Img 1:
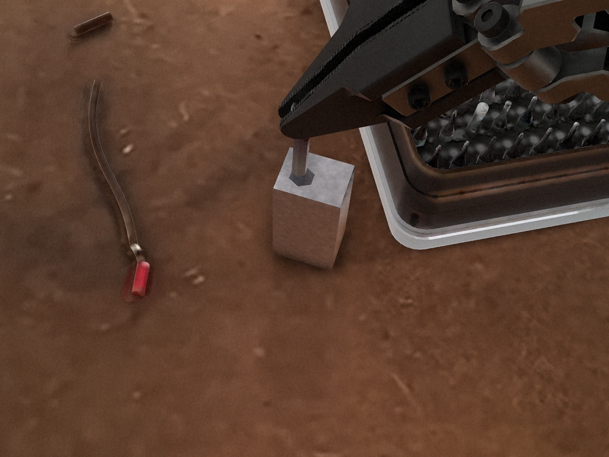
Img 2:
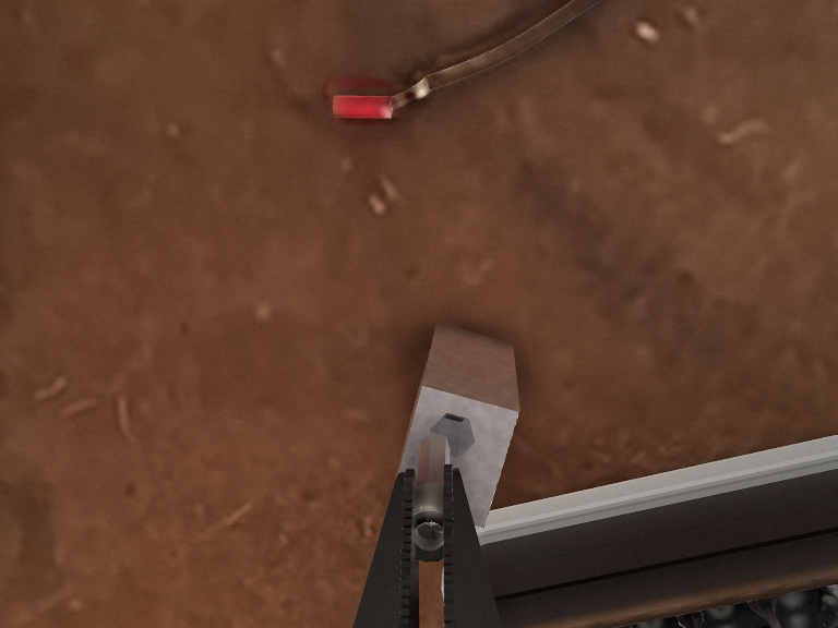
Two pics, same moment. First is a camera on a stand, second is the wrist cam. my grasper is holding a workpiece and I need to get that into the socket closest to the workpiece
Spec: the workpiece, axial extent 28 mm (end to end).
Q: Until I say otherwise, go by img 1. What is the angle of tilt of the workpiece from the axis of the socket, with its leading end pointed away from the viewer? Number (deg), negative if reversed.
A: -2
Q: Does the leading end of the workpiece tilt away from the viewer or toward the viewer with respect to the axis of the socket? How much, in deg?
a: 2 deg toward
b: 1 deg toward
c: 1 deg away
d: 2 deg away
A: a
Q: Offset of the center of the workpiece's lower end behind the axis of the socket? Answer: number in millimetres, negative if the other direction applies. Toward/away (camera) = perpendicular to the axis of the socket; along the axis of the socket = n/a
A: -2
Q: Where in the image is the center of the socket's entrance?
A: x=301, y=176
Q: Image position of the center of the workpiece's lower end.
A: x=299, y=170
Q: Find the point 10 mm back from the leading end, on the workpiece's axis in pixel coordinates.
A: x=301, y=149
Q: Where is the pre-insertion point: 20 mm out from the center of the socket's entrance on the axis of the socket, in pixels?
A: x=304, y=137
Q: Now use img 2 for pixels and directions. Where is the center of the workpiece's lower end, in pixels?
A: x=435, y=446
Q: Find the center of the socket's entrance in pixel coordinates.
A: x=452, y=435
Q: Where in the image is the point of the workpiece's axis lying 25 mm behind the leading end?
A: x=430, y=523
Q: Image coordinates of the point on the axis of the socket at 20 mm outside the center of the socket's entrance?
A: x=446, y=488
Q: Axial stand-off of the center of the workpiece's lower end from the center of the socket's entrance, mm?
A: 7 mm
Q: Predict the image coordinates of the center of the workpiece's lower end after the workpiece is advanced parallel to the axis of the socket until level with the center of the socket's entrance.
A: x=437, y=430
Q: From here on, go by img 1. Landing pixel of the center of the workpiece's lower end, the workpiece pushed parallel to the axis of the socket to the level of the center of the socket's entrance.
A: x=298, y=182
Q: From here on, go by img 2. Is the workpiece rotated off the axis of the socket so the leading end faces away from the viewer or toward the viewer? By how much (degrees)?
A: toward, 1 deg
